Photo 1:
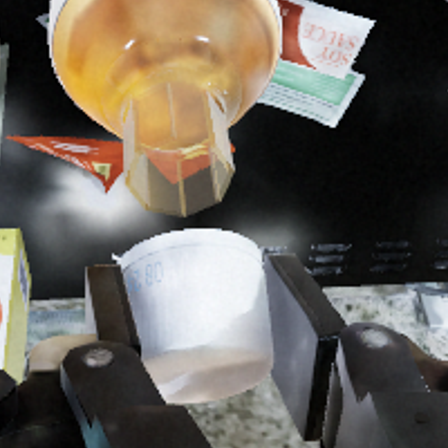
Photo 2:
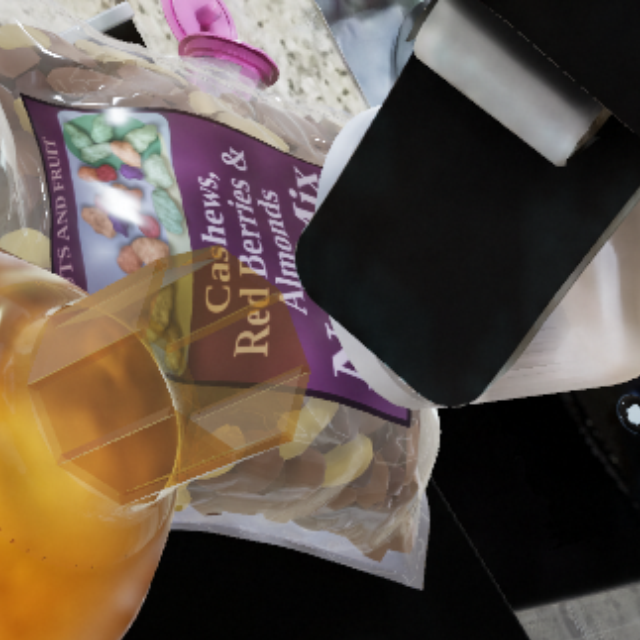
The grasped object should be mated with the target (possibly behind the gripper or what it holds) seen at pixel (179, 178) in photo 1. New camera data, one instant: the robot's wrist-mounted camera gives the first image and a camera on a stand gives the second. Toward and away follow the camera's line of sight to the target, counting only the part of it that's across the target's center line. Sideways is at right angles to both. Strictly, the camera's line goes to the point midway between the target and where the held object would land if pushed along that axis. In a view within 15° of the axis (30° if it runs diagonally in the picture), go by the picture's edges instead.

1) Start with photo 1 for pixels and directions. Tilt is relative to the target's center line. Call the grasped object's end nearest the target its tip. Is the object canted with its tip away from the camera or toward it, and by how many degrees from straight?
Tip toward the camera, 12°
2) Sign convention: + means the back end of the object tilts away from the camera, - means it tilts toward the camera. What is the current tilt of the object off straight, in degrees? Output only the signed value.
+12
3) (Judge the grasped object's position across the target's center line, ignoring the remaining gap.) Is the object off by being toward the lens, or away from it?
Toward the lens, 1 mm.
